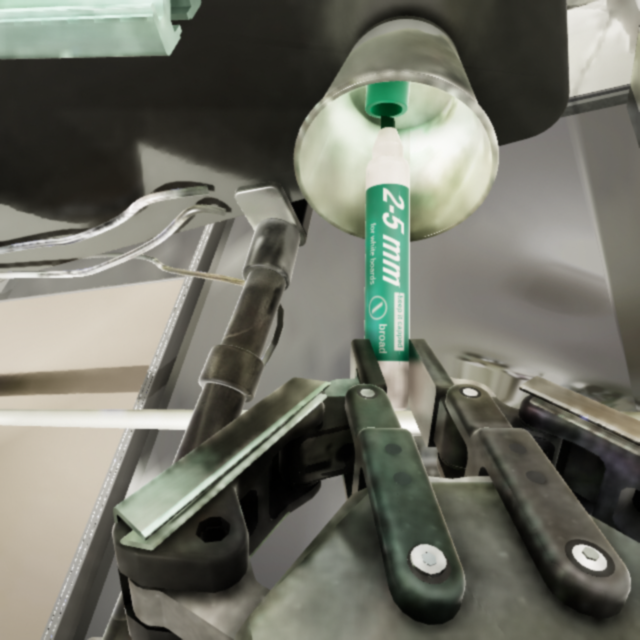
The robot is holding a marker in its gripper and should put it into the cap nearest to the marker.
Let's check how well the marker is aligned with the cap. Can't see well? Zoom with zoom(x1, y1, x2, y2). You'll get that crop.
zoom(330, 80, 460, 210)
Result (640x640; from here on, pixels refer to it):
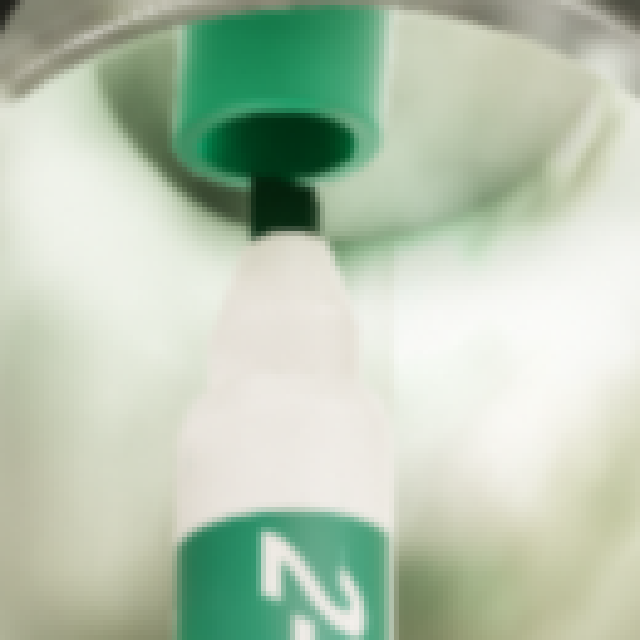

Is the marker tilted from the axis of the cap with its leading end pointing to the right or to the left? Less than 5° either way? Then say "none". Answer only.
none

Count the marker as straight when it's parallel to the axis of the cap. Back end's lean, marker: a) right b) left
a

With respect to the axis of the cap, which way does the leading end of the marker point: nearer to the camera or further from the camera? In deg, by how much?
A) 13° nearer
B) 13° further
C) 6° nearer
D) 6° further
D

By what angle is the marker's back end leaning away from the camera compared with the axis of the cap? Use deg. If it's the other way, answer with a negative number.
-6

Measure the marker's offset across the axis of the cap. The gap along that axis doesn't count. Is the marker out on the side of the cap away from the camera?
Yes

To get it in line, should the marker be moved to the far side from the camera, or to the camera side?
To the camera side, 2 mm.

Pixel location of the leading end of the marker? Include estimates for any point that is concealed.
(277, 177)

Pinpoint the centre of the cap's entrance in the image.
(277, 147)

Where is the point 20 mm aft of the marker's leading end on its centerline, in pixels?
(276, 419)

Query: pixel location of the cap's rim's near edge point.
(279, 111)

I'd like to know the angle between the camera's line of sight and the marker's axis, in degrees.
61

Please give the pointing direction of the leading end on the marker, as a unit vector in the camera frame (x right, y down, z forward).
[0.02, -1.00, 0.09]

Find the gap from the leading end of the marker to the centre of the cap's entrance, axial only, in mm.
1

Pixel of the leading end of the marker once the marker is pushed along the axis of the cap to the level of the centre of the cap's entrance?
(278, 158)

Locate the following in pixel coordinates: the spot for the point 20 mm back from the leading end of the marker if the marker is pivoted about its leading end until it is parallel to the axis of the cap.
(265, 429)

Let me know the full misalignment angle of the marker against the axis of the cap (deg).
7
